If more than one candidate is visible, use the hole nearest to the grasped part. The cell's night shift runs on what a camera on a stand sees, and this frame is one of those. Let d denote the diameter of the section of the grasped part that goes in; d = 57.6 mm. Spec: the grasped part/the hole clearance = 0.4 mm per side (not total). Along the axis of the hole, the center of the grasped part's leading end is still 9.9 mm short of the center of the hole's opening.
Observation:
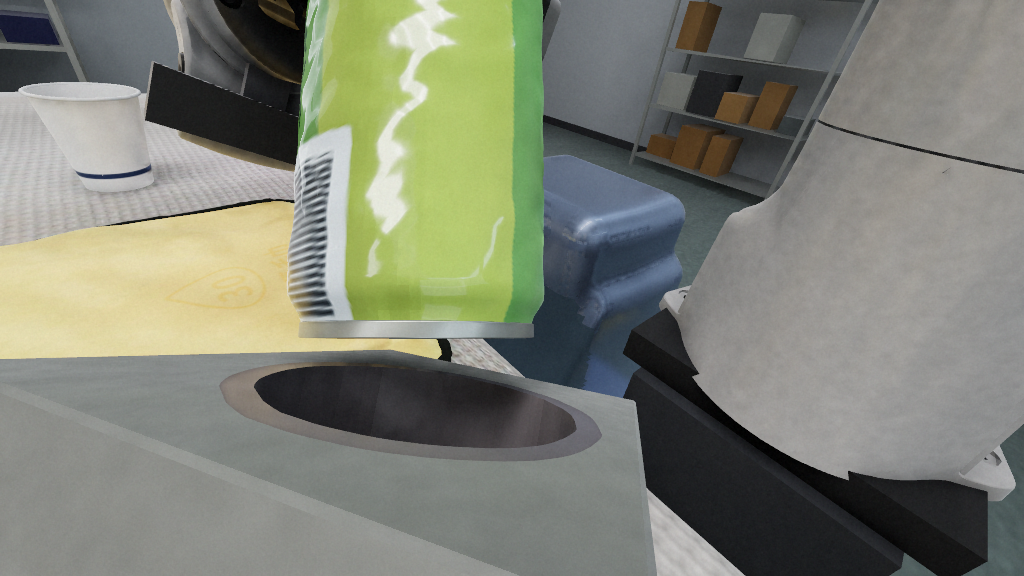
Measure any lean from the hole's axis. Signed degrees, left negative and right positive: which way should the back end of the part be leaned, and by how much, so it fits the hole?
+9°

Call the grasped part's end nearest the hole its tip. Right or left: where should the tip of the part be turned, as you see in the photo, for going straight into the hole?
left

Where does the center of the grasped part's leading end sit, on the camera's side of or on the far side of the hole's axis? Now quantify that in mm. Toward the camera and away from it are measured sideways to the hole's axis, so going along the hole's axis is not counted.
Far side, 14.8 mm

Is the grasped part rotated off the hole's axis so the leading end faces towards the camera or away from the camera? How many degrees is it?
Towards, 3°

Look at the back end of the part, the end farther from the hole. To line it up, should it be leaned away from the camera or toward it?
Toward it

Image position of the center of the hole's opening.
[428, 395]

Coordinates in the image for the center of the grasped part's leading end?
[423, 337]

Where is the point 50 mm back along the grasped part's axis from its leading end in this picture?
[429, 136]

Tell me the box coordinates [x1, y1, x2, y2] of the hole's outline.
[254, 365, 576, 448]

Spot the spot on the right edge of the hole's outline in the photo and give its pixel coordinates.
[568, 413]

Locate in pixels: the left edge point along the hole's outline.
[268, 374]

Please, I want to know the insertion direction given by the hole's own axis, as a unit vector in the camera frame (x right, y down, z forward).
[-0.16, 0.98, -0.09]

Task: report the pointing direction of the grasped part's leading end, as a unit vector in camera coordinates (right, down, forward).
[0.00, 0.99, -0.12]

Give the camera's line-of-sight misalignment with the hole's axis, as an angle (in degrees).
78°

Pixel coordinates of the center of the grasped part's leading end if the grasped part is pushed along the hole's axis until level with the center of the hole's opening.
[415, 379]

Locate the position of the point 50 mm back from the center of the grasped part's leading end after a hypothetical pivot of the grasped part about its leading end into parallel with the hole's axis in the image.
[461, 136]

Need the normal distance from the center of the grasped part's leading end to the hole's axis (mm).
15.2 mm

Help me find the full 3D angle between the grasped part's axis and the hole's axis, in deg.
9°
